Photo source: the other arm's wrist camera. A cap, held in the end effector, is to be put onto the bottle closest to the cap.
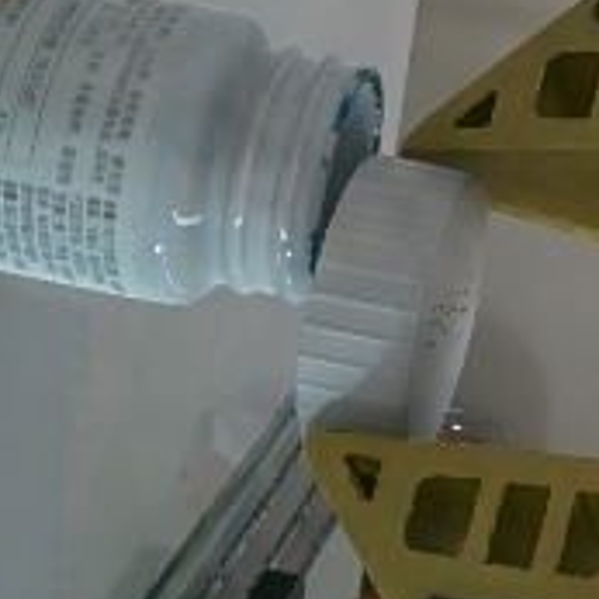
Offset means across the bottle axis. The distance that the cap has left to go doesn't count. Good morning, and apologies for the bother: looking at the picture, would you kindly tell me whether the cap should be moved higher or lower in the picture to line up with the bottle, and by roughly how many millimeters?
Higher, by 15.9 mm
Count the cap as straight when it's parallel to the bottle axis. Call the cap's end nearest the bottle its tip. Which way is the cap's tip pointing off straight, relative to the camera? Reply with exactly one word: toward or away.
away
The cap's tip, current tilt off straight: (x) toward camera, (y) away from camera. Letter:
y
